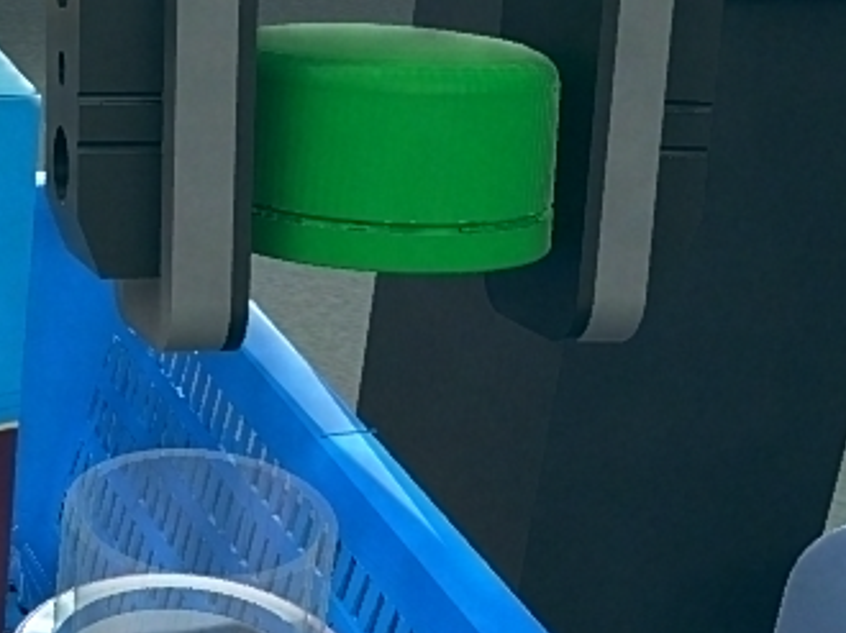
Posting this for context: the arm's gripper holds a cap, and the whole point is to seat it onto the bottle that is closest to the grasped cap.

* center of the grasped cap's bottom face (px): (378, 236)
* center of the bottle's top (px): (201, 513)
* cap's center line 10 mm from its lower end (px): (385, 124)
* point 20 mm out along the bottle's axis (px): (224, 313)
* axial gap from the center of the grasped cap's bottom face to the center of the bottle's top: 26 mm
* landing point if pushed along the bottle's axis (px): (341, 488)
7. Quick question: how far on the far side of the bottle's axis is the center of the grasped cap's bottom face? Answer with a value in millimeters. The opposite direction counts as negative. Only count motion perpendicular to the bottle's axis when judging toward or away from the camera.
+8
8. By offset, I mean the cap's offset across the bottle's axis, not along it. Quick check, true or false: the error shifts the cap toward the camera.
False
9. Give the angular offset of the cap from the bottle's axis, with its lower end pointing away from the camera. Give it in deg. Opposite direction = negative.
-10
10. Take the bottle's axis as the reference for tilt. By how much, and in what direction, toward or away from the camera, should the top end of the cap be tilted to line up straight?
10° toward the camera
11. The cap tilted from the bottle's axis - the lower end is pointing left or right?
right
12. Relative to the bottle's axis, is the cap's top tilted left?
yes
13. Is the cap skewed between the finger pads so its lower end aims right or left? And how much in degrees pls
0°
